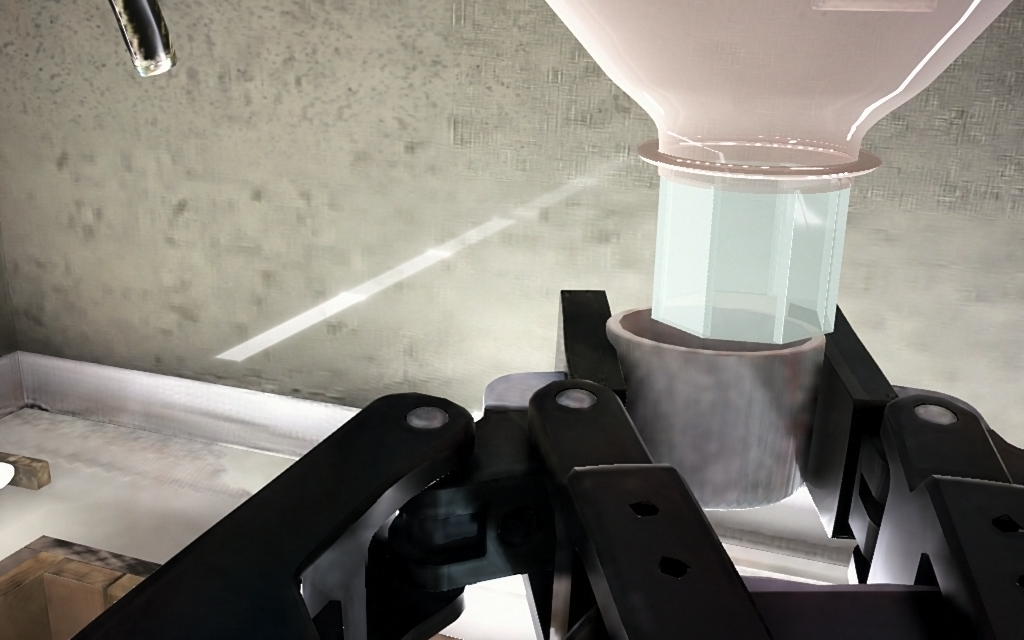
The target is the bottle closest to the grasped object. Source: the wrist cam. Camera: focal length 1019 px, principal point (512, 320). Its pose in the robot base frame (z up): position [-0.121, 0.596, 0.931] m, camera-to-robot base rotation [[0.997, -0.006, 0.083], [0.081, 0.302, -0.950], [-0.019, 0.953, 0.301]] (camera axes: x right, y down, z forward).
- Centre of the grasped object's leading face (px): (714, 325)
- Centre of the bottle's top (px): (739, 313)
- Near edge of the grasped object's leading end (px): (710, 353)
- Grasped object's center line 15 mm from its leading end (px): (705, 421)
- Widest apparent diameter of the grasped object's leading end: 220 px
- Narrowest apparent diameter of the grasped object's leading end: 50 px
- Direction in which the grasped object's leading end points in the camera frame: [0.04, -0.97, -0.24]
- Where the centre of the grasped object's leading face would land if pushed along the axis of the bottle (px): (716, 307)

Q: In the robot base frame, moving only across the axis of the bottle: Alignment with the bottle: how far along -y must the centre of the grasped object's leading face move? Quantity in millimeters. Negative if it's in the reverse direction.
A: -3.2

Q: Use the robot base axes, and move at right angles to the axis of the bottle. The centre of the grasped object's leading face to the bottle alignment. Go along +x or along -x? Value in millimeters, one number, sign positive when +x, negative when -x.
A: 2.6

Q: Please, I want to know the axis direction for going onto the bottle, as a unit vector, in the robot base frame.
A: [0.00, 0.00, -1.00]

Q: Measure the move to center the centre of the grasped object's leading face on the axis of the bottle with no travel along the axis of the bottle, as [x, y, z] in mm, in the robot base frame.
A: [2.6, 3.2, 0.0]

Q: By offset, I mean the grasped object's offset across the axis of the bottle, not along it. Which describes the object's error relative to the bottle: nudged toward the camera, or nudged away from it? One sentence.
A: It's nudged away from the camera.

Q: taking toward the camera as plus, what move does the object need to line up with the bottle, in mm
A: +2.3 mm

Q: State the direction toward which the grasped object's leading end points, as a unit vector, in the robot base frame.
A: [0.03, -0.06, -1.00]

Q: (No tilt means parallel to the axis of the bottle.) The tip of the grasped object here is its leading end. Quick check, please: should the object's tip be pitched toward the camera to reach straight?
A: Yes

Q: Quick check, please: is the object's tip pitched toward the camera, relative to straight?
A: No
